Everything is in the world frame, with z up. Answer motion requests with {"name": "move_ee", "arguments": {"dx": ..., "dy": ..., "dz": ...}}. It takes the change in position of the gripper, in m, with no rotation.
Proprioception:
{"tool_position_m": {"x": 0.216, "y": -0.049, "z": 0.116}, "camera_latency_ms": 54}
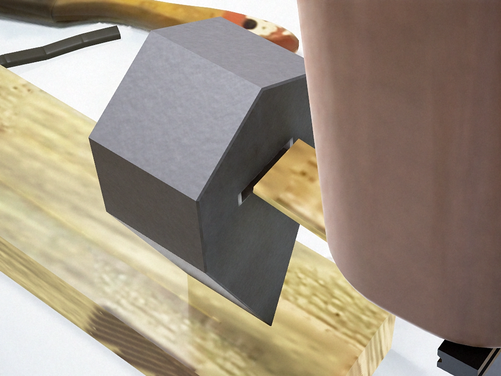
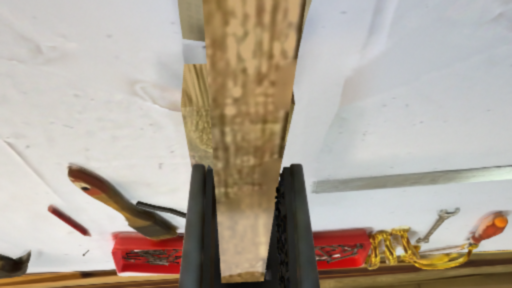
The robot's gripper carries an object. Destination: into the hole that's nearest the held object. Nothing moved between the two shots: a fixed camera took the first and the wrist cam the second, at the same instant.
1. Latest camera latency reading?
54 ms
